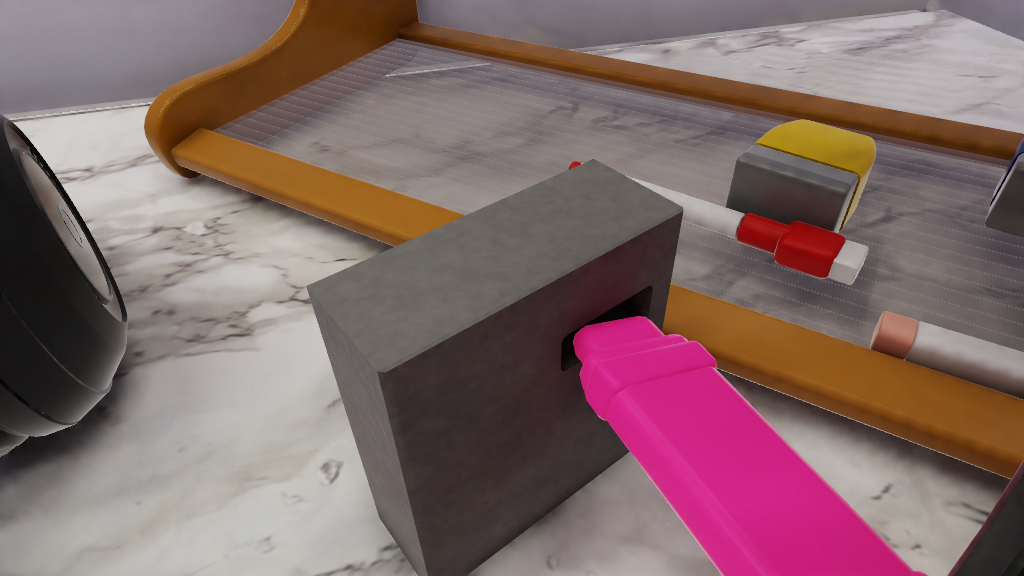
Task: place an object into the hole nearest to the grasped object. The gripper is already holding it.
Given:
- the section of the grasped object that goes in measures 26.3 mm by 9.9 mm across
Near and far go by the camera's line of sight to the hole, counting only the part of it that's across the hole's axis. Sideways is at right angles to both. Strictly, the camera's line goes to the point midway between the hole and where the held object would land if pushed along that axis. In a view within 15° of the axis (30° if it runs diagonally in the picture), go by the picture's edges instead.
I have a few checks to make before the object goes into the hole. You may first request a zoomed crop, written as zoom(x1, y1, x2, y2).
zoom(480, 76, 980, 576)
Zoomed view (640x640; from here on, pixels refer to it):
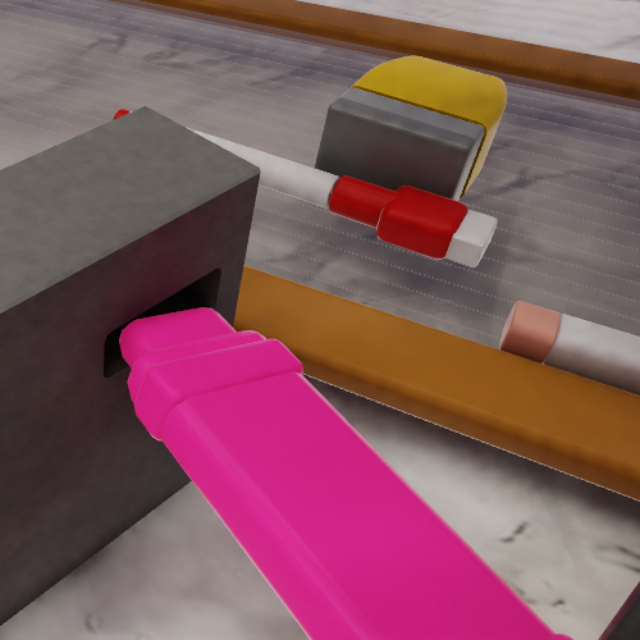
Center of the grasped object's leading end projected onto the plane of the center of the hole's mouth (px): [155, 318]
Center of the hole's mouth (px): [163, 322]
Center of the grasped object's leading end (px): [162, 323]
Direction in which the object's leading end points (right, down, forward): [-0.44, -0.59, 0.68]
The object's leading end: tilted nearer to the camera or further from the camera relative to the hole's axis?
Further
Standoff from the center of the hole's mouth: 2 mm
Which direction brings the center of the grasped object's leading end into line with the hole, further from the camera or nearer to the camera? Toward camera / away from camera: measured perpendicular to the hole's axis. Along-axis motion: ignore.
Further
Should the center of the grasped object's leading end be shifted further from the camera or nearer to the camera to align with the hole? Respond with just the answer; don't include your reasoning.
Further
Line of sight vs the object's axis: 55°
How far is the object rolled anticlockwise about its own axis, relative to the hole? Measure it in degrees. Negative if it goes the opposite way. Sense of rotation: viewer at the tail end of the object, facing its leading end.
-13
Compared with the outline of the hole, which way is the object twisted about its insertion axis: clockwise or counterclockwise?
It's twisted clockwise.
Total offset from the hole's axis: 3 mm
